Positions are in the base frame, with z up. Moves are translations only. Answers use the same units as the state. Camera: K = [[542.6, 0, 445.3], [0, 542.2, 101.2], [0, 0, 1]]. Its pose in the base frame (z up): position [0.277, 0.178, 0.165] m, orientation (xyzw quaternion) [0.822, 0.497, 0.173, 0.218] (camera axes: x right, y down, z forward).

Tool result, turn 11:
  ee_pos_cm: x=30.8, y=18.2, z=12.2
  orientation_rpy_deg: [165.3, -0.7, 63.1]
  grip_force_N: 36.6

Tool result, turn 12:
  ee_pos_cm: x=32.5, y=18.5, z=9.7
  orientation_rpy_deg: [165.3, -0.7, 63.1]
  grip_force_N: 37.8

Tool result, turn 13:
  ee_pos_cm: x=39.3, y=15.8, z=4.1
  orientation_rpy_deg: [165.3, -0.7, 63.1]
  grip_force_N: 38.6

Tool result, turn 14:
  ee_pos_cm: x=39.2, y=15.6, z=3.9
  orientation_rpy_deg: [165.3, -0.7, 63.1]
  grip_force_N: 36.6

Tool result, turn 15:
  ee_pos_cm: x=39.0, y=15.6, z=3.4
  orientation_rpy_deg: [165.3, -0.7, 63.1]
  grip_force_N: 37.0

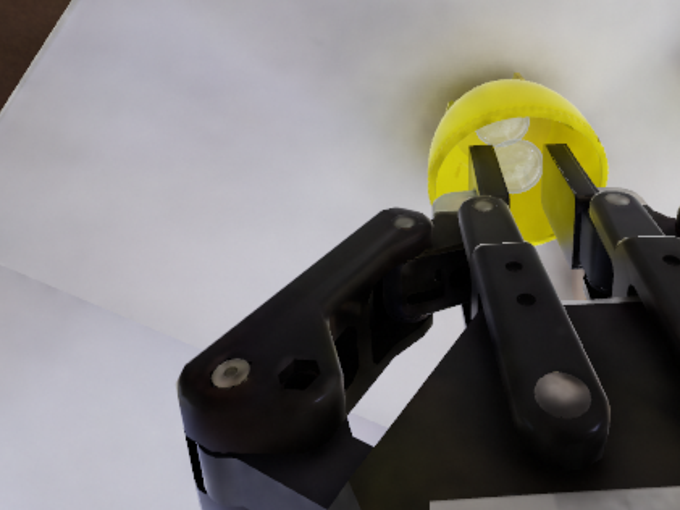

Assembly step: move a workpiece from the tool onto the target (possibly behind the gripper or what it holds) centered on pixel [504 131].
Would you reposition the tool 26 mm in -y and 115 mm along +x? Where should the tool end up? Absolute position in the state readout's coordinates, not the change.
x=50.5, y=13.0, z=3.4

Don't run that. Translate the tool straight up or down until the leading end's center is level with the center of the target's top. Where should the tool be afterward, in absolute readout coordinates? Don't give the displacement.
x=39.0, y=15.6, z=1.4

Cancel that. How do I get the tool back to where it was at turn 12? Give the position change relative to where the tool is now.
x=-6.5, y=2.9, z=6.3
